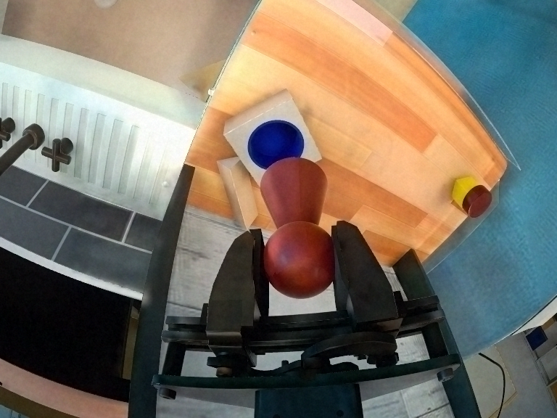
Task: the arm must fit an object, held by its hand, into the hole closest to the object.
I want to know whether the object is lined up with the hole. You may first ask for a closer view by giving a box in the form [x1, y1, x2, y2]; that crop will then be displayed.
[150, 50, 420, 320]
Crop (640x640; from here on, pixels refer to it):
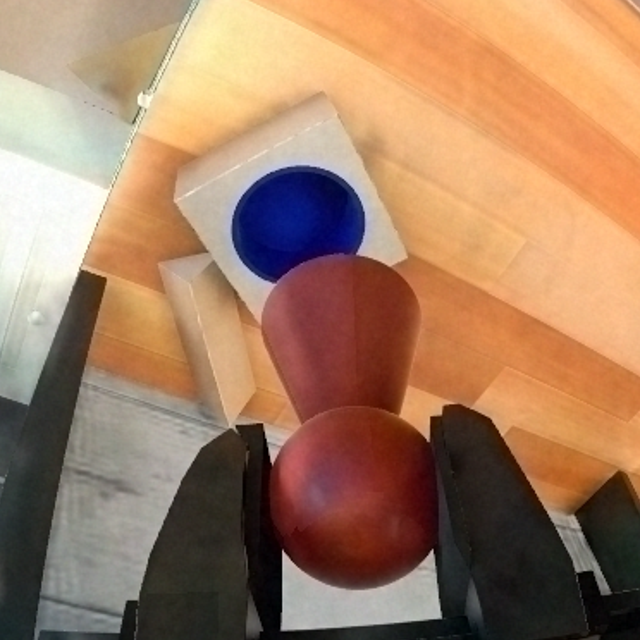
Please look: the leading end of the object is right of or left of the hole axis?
right
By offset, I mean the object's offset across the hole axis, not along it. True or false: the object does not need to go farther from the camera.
False
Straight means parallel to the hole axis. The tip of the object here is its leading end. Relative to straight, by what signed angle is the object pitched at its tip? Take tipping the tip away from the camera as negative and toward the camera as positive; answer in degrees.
-3°
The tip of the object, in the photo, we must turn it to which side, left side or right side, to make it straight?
left
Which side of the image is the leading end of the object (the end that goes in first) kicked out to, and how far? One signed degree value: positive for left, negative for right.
-7°
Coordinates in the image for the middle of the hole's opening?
(299, 228)
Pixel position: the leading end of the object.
(341, 323)
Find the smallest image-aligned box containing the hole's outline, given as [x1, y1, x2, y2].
[237, 171, 359, 281]
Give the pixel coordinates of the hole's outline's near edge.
(282, 174)
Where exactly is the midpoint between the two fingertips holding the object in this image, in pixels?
(351, 460)
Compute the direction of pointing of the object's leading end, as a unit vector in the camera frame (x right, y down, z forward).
[0.00, -0.61, 0.79]
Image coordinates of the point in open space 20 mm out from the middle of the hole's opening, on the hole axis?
(306, 256)
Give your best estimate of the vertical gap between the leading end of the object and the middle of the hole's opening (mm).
69
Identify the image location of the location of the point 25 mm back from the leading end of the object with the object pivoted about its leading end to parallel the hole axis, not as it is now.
(361, 389)
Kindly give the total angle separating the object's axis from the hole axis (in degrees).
7
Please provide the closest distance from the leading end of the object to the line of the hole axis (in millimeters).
8
